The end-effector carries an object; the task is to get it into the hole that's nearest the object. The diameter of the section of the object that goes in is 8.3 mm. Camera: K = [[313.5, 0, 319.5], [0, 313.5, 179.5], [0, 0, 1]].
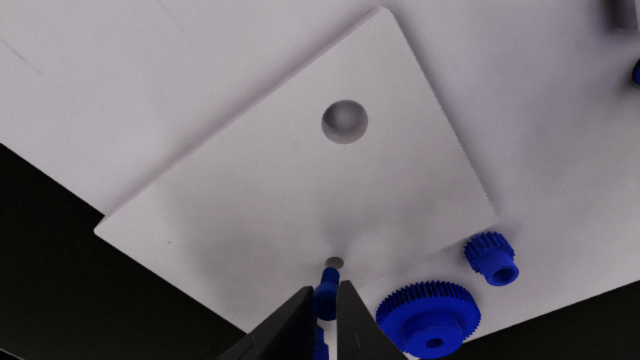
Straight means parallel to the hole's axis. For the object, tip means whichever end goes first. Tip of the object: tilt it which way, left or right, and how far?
5° to the left
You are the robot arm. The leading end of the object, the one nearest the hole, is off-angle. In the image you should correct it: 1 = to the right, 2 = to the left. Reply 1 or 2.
2
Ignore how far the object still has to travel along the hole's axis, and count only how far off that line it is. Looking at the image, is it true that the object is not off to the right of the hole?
Yes
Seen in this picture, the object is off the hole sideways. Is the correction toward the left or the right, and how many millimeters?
Toward the right, 2 mm
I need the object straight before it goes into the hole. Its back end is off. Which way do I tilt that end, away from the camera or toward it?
Away from the camera.
